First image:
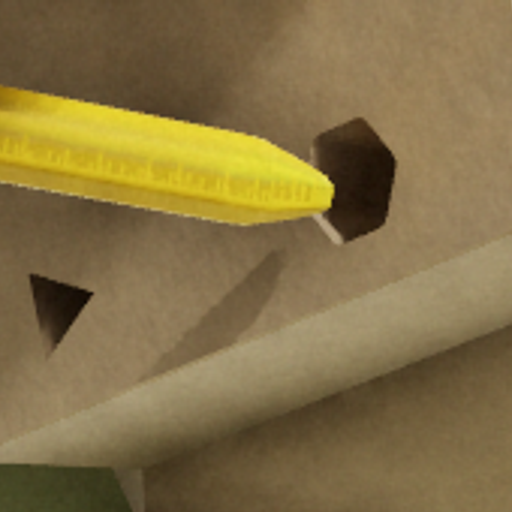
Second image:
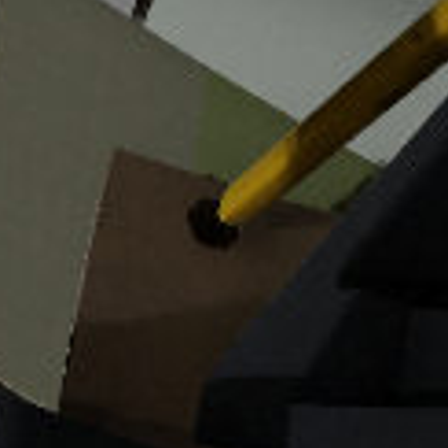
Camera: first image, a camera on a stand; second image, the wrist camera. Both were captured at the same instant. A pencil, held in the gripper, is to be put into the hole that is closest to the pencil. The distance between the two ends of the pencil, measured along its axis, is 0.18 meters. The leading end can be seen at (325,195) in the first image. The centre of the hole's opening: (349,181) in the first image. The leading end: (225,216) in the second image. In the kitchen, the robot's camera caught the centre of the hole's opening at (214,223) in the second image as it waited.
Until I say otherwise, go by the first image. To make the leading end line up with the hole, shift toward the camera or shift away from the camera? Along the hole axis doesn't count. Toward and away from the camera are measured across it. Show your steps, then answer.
The first image: leading end at (325,195), hole at (349,181)
The second image: leading end at (225,216), hole at (214,223)
Let g be the gap along the axis, d the offset away from the first image's camera, and s the offset downward in the first image
s ≈ 1.6 mm
In the first image it looks 1.9 mm out along the axis: 0.65 g + 0.76 d = 1.9
In the second image it looks 1.4 mm across the axis (right is positive): 0.98 d + 0.22 s = 1.4
Solving: g = 1.7 mm, d = 1.1 mm
Answer: Toward
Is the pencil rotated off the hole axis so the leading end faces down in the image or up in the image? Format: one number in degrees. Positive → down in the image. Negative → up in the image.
2
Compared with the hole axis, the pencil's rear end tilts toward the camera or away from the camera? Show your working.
Leading end at (325,195)
30 mm back along its center line: (37,140)
If it were straight, that would be at (89,162)
The difference has a component of 62.6 px away from the camera
At about 8.65 px/mm, that's 62.6 / 8.65 = 7.2 mm
Its rear end leans asin(7.2 / 30) = 14° that way, so its leading end points toward the camera
Answer: Away
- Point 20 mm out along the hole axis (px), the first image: (197,158)
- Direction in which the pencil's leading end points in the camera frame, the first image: [0.76, 0.06, 0.65]
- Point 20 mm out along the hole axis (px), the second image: (240,162)
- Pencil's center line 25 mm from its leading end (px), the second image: (286,164)
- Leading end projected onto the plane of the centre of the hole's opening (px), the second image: (223,221)
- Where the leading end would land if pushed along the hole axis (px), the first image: (337,197)
